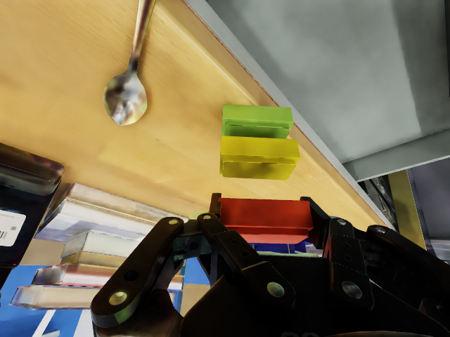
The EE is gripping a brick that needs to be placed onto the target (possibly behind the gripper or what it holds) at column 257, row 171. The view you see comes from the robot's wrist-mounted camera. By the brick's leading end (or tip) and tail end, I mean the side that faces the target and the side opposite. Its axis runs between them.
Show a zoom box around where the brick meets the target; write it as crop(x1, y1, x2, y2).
crop(180, 110, 340, 270)
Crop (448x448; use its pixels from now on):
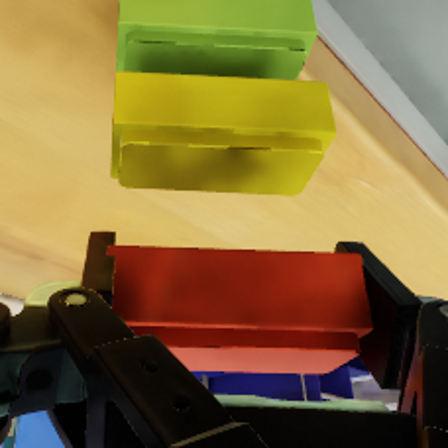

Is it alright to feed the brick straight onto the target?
Yes. It's lined up and straight, so push it straight on.

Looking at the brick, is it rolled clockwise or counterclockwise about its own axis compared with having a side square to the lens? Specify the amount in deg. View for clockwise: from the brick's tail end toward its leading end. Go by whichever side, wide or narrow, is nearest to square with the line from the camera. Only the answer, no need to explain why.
12 deg clockwise

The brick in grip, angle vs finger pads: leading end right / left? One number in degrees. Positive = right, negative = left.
-1
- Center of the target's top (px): (216, 171)
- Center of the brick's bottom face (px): (223, 270)
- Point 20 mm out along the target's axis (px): (220, 232)
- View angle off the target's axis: 59 deg
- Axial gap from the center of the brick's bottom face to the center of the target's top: 31.5 mm
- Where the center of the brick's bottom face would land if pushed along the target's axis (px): (217, 171)
